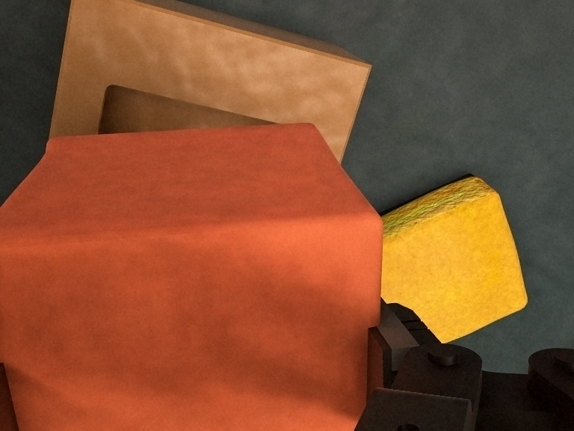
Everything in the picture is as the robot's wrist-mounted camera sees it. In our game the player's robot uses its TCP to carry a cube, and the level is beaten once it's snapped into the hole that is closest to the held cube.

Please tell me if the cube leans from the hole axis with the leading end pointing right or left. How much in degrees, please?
Right, 3°

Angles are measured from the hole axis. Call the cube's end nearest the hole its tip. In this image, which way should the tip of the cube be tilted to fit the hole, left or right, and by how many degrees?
Left, 3 degrees

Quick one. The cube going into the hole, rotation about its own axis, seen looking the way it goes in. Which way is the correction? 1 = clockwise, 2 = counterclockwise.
1

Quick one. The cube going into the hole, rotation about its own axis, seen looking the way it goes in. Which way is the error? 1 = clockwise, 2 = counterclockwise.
2

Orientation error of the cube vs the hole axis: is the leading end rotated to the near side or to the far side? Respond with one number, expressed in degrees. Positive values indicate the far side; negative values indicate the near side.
1

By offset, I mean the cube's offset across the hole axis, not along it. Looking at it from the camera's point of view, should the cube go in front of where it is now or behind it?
behind

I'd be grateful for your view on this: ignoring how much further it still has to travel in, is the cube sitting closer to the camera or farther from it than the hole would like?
closer

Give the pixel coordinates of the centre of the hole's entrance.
(188, 202)

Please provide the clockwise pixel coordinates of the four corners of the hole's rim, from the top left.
(104, 82), (309, 130), (258, 303), (68, 274)

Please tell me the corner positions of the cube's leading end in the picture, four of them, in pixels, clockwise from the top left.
(48, 136), (314, 120), (316, 341), (86, 363)

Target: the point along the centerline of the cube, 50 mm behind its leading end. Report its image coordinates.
(195, 345)

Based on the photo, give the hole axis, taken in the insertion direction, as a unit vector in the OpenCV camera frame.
[-0.19, -0.38, 0.91]

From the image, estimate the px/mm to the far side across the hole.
2.5

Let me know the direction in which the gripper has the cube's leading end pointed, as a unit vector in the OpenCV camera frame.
[-0.13, -0.37, 0.92]

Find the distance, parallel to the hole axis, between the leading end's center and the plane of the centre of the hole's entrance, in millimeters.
59.5 mm

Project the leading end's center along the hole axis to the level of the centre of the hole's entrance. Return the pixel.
(184, 178)
